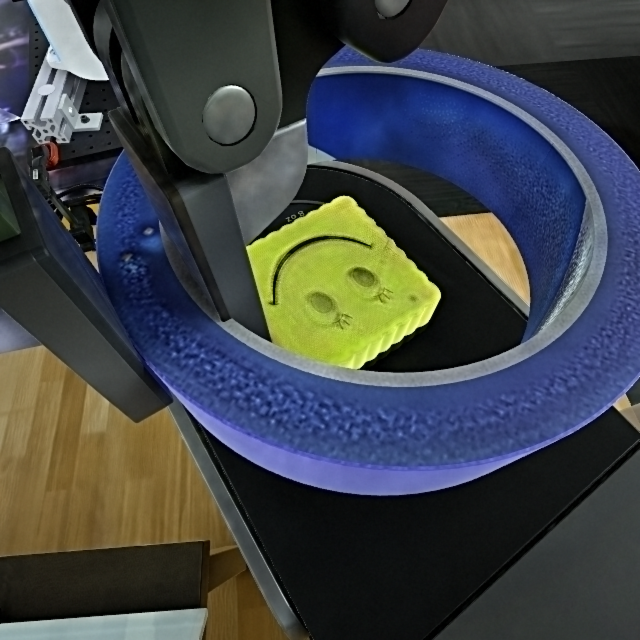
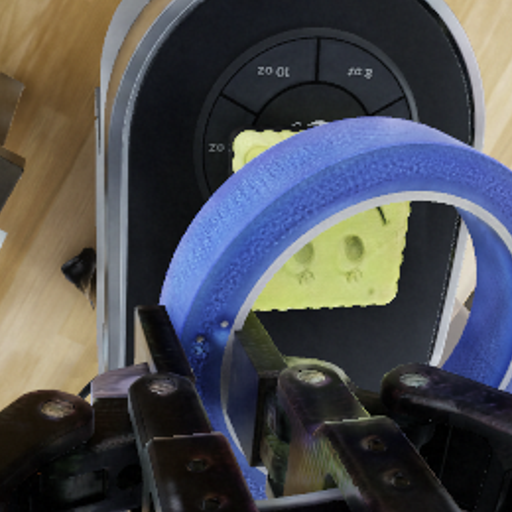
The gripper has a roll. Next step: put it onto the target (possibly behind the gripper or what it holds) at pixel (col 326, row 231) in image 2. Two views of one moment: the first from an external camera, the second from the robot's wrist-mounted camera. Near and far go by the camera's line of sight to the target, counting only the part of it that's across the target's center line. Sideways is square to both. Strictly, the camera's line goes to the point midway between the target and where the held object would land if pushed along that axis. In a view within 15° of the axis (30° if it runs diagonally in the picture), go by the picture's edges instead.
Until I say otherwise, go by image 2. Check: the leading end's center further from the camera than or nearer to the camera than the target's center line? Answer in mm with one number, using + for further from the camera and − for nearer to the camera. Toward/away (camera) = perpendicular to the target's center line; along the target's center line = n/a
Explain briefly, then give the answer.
Image 2: leading end at (350, 311), target at (326, 231)
Image 1: leading end at (365, 263), target at (327, 278)
Let g be the gap along the axis, d the offset away from image 2's camera, and s the offset to the right in image 2
s ≈ -6.8 mm
In image 2 it looks 20.8 mm out along the axis: 0.5 g + 0.87 d + 0.03 s = 20.8
In image 1 it looks 3.6 mm out along the axis: 0.54 g - 0.25 d + 0.81 s = 3.6
Solving: g = 22.2 mm, d = 11.4 mm
So: +11.4
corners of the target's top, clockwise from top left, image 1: (213, 261), (347, 190), (448, 295), (302, 392)
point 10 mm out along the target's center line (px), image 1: (328, 258)
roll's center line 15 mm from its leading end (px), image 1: (372, 218)
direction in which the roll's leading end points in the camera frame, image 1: [-0.01, 0.51, 0.86]
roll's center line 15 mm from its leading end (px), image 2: (372, 339)
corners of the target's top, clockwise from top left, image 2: (243, 145), (420, 143), (395, 305), (231, 314)
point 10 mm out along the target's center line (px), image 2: (337, 246)
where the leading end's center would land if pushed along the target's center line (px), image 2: (326, 273)
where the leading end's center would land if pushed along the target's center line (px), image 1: (358, 307)
